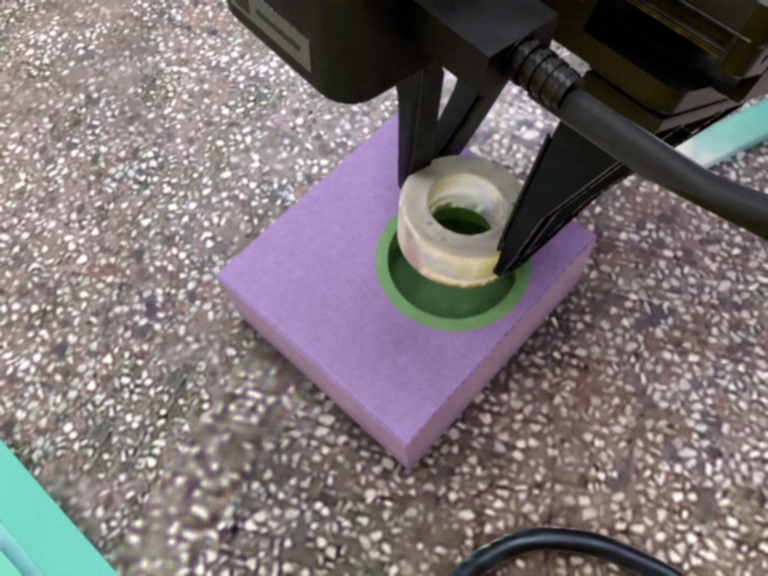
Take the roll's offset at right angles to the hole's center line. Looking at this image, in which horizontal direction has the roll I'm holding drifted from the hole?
To the right.

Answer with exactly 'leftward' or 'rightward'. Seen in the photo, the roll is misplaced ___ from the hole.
rightward

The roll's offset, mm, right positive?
1.7 mm

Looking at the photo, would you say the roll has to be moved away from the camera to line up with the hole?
No

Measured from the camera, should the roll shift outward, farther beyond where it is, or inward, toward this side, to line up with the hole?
Inward

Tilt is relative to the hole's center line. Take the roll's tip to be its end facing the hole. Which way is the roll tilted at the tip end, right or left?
Left

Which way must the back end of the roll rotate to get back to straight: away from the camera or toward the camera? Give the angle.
Toward the camera, 6°
